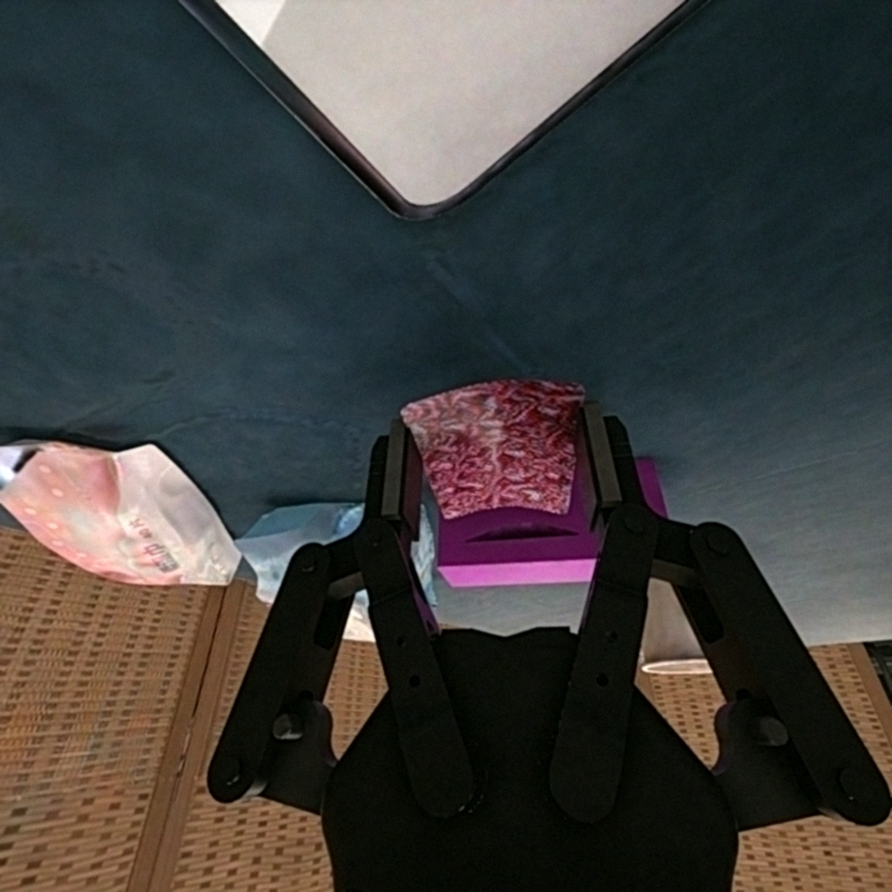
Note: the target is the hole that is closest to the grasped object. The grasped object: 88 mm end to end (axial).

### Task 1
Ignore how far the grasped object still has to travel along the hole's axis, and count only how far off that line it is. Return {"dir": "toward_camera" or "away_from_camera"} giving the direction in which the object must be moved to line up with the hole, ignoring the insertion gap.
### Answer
{"dir": "away_from_camera"}
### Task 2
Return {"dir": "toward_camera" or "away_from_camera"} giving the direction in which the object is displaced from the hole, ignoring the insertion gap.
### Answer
{"dir": "toward_camera"}
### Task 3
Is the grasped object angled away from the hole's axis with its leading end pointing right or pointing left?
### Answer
Left
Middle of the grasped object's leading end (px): (505,511)
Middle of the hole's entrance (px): (520,530)
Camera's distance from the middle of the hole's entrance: 24.1 cm
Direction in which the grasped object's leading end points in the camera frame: [0.16, 0.54, 0.82]
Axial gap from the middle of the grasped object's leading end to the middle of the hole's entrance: 30.9 mm
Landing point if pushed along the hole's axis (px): (512,535)
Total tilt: 4 deg
